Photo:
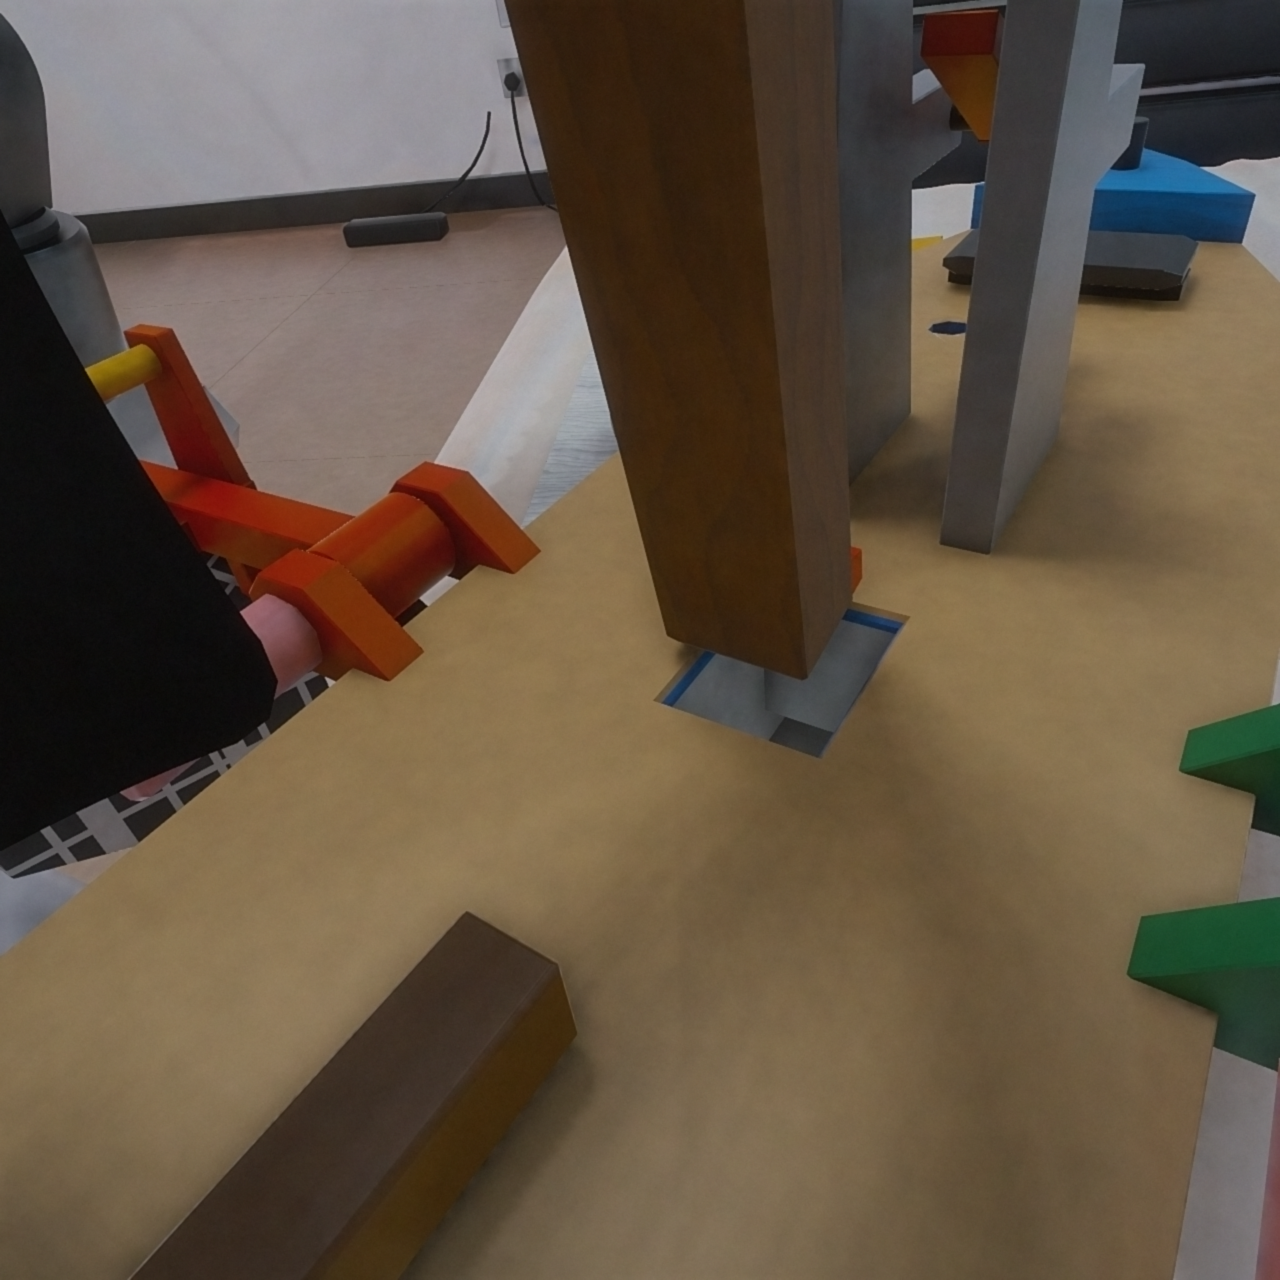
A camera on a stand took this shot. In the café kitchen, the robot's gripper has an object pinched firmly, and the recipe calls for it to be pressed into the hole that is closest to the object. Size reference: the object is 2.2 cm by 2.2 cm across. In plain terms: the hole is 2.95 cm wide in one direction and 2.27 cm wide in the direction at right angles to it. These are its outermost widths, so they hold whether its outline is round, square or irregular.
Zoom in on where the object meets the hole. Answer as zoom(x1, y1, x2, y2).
zoom(340, 50, 1120, 830)
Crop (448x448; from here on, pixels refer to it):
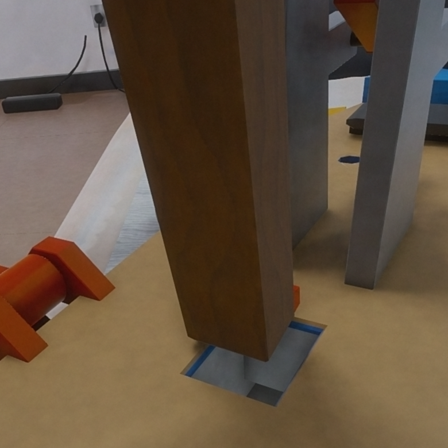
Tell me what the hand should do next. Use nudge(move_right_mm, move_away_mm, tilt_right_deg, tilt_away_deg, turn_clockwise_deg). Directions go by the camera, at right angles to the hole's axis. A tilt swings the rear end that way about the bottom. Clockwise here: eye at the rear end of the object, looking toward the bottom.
nudge(2.2, -6.7, 4, 10, 0)
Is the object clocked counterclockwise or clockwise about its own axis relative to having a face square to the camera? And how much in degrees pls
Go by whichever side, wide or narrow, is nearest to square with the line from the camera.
Clockwise, 31 deg
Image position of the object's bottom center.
[246, 322]
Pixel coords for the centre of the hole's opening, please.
[256, 348]
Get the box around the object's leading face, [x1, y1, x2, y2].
[189, 284, 303, 366]
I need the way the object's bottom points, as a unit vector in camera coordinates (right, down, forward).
[0.19, 0.66, 0.73]
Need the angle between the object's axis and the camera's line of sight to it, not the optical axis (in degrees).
43 deg
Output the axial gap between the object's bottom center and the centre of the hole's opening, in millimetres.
3.2 mm
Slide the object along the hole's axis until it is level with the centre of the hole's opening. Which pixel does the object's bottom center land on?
[246, 332]
